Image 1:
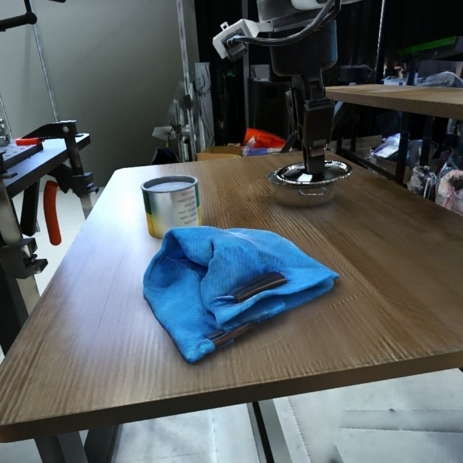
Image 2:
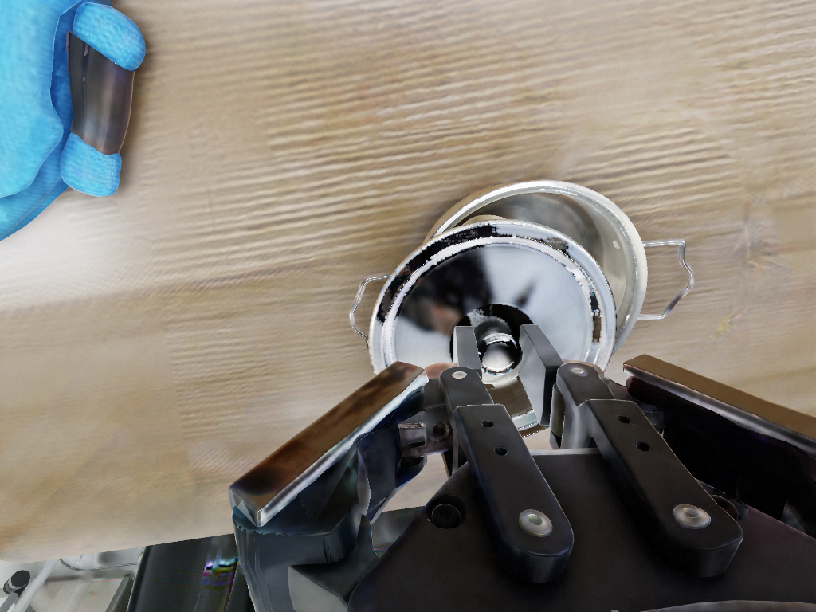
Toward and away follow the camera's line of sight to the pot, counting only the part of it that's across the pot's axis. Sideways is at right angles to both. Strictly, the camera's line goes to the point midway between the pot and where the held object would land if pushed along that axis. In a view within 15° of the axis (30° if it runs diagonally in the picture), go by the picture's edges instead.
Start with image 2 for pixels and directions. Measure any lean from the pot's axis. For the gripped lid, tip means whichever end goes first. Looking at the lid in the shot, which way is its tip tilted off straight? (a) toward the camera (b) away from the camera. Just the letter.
b
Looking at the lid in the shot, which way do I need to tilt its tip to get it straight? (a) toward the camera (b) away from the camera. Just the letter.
a
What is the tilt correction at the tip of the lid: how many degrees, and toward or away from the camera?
5° toward the camera
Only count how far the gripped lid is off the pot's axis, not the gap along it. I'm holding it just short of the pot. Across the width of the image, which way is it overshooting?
To the left.
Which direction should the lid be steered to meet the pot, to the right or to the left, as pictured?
It should be steered to the right.
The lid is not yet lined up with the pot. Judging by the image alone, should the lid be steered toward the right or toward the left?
Toward the right
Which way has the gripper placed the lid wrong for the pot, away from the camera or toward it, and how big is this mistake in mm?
Away from the camera, 2.9 mm.
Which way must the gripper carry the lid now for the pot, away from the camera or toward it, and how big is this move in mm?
Toward the camera, 2.9 mm.
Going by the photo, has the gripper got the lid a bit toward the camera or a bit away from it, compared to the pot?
A bit away from the camera, 2.9 mm.
